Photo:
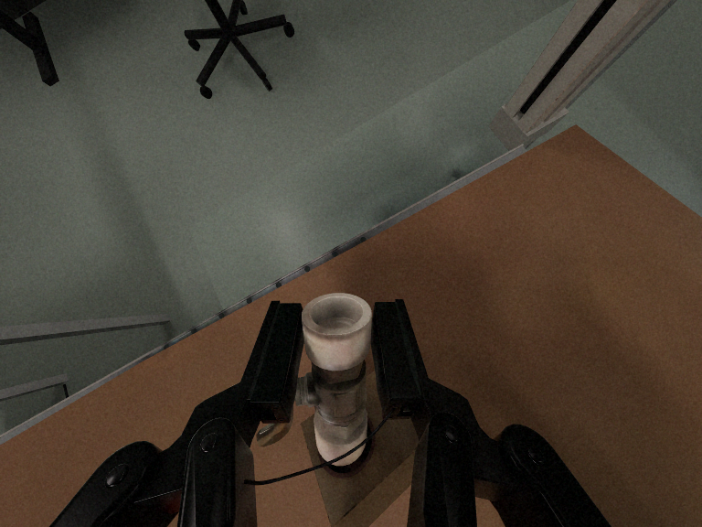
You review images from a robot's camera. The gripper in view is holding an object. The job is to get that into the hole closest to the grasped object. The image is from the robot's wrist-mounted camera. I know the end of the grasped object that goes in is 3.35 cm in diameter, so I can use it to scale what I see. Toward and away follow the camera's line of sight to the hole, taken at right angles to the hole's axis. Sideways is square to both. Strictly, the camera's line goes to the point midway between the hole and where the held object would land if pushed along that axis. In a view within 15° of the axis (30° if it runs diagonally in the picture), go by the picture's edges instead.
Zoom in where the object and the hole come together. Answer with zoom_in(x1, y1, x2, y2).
zoom_in(170, 237, 460, 527)
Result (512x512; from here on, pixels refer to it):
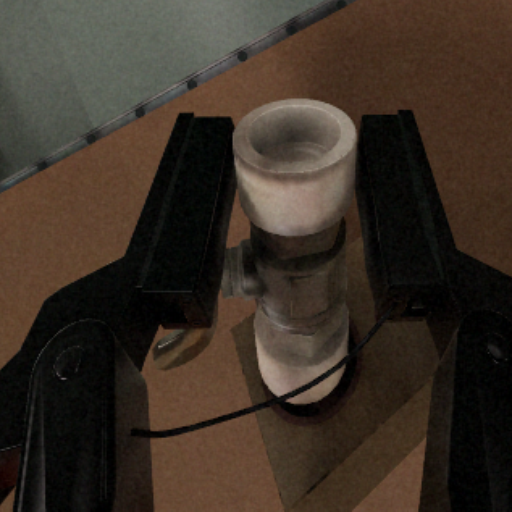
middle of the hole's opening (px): (311,356)
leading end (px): (302,349)
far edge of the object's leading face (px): (284,309)
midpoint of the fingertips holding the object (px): (296,131)
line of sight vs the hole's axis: 30.0°
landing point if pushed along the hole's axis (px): (307,358)
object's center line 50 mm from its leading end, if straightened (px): (260,264)
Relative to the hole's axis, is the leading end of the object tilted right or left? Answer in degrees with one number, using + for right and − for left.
-13.4
